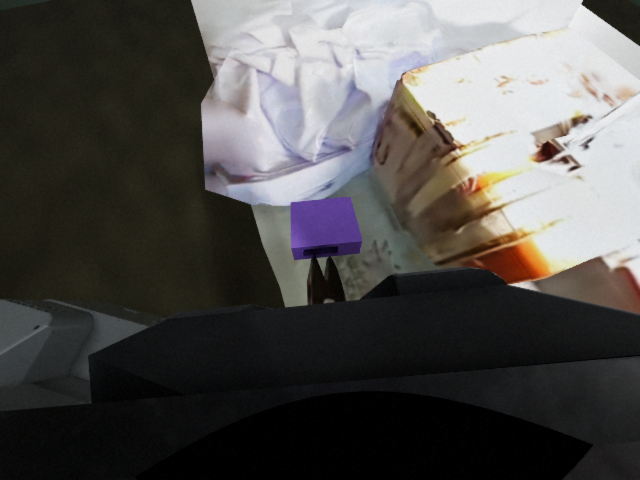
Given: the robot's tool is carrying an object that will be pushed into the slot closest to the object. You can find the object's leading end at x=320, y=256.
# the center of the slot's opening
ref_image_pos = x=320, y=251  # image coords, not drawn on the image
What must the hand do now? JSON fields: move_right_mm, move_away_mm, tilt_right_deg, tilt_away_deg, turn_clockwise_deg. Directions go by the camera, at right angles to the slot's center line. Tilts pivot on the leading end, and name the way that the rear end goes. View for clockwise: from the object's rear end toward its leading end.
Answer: {"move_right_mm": 0.1, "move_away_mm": -0.4, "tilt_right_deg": 0, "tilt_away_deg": 0, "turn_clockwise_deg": -24}

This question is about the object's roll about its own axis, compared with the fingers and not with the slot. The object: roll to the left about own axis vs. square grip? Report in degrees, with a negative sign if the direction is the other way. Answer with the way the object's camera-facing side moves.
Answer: -27
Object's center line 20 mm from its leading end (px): x=324, y=283
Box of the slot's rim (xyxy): [302, 246, 338, 256]
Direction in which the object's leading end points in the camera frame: [-0.10, -0.78, 0.62]
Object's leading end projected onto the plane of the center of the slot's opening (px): x=320, y=251
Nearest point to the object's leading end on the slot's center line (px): x=321, y=255
